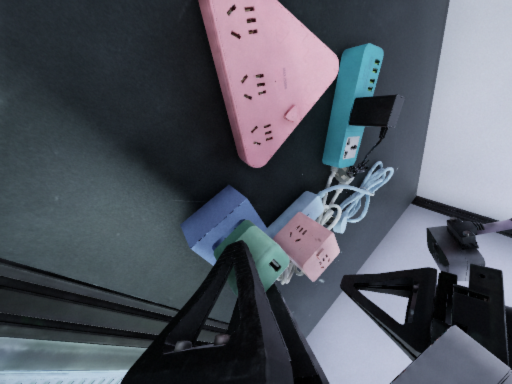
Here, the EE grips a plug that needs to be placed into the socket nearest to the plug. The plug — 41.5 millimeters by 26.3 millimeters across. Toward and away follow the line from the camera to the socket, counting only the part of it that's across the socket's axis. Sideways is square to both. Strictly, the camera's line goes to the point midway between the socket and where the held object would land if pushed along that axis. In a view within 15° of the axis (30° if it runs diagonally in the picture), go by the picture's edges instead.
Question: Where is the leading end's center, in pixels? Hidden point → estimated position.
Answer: [230, 234]

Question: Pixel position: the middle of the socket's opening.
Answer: [234, 239]

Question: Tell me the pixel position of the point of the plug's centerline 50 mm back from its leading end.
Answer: [257, 266]

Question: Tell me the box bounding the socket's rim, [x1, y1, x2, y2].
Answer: [209, 216, 255, 260]

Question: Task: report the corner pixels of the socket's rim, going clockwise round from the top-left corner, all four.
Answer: [209, 247], [243, 216], [255, 232], [225, 260]

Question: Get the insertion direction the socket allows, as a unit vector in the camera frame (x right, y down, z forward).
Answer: [-0.54, -0.36, 0.76]

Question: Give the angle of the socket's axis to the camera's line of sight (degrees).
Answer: 45°

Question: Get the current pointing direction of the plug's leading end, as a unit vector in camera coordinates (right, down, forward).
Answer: [-0.50, -0.26, 0.83]

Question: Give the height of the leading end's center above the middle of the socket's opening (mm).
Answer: 14 mm

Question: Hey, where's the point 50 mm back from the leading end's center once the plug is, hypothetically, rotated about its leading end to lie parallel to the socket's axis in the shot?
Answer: [260, 271]

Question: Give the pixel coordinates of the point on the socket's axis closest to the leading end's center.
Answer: [240, 247]

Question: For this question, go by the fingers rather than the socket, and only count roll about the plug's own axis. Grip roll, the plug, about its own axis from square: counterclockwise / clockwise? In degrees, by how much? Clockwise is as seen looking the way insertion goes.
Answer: counterclockwise, 1°

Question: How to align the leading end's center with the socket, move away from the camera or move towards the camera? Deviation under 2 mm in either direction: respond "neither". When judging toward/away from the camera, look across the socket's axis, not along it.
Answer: away

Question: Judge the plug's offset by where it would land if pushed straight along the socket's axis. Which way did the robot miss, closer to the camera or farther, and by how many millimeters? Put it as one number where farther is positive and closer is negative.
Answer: -23 mm

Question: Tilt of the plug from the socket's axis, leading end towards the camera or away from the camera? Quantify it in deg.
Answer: away, 7°

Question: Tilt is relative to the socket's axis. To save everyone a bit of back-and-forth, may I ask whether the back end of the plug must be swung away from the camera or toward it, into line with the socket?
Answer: Away
